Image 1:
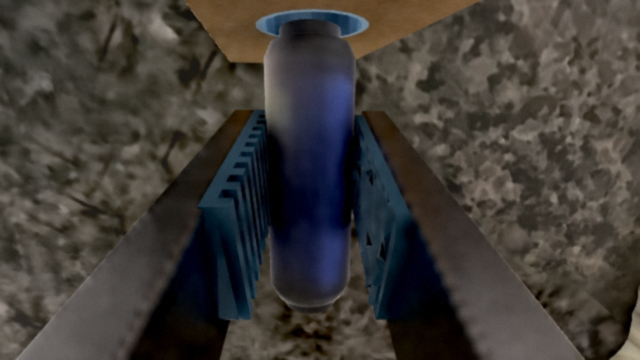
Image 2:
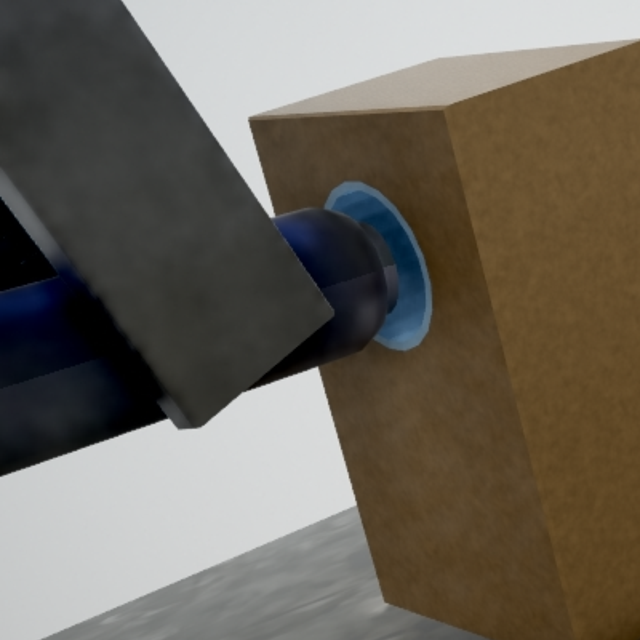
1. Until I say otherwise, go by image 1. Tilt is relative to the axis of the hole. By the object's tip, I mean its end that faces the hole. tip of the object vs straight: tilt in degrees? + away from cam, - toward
+4.0°
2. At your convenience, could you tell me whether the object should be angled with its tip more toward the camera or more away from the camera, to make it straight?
Toward
